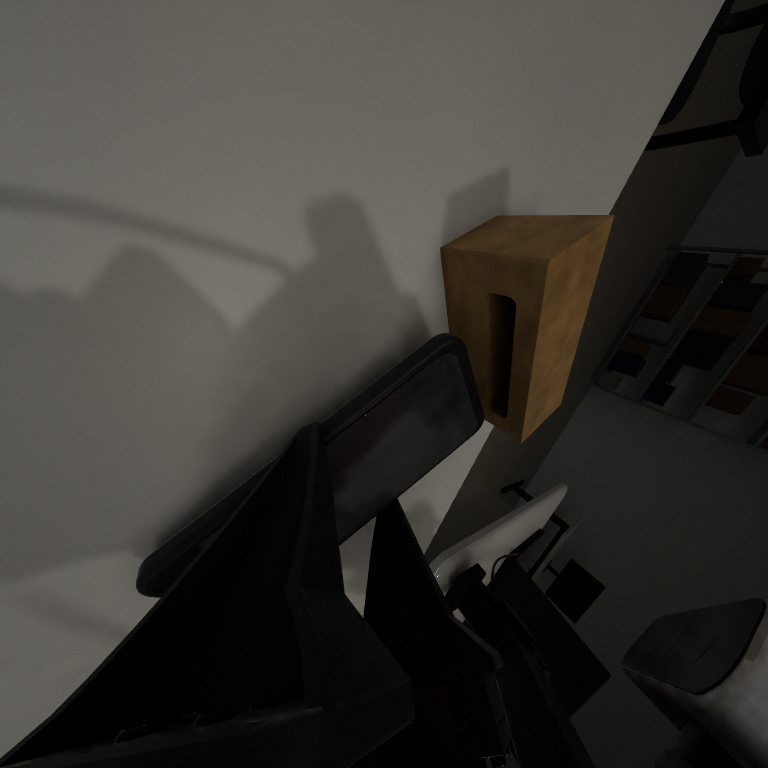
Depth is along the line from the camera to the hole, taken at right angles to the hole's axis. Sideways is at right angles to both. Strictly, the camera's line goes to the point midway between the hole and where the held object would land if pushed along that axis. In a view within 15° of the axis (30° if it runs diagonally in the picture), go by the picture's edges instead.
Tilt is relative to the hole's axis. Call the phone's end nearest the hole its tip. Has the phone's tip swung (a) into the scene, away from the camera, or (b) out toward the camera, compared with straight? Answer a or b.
b
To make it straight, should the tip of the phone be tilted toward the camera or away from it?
The tip should be tilted 12° away from the camera.
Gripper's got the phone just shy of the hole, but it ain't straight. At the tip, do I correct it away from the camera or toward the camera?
Away
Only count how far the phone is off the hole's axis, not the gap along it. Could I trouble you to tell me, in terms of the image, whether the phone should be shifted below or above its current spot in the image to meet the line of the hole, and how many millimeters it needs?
Below, 2.2 mm
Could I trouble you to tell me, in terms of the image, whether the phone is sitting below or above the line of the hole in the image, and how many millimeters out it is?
Above, 2.2 mm
